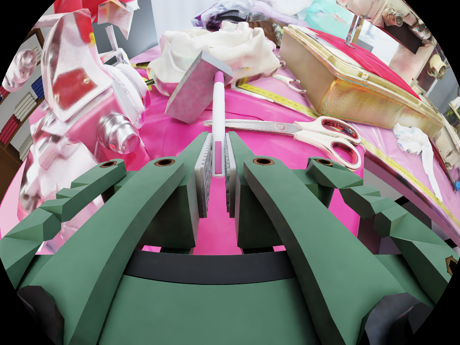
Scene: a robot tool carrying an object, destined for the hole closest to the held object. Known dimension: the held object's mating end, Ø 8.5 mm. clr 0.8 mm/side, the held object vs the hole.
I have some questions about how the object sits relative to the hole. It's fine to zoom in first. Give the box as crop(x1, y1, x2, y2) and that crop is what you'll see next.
crop(180, 30, 280, 130)
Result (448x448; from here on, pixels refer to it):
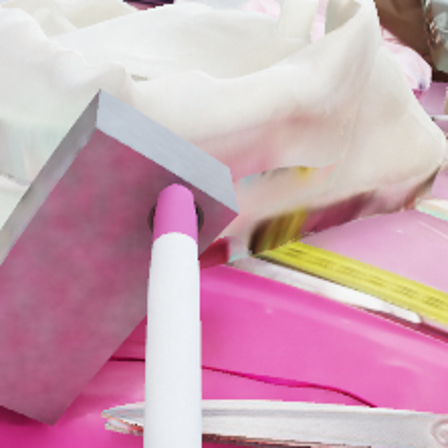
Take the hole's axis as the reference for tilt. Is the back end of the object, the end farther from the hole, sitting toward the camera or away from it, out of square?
Away from it
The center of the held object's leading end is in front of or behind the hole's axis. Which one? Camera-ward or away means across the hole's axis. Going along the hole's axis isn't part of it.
In front
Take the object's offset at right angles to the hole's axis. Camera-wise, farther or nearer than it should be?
Nearer
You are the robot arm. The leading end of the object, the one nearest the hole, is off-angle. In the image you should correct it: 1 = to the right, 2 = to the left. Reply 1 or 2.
2
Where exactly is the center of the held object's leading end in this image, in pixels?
(175, 191)
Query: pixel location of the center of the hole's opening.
(176, 219)
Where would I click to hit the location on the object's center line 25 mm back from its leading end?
(174, 278)
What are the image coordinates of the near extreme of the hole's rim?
(174, 199)
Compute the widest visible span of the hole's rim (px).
49
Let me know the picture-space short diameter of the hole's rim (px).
41
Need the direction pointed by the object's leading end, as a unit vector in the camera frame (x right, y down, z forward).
[-0.02, -0.96, 0.26]
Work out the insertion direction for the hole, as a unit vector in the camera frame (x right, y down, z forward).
[-0.09, -0.87, 0.48]
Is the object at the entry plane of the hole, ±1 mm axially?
Yes
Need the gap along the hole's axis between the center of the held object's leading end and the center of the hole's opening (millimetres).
0.6
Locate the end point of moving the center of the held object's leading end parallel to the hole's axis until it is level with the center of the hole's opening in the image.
(175, 190)
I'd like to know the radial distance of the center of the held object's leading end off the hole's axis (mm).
7.2
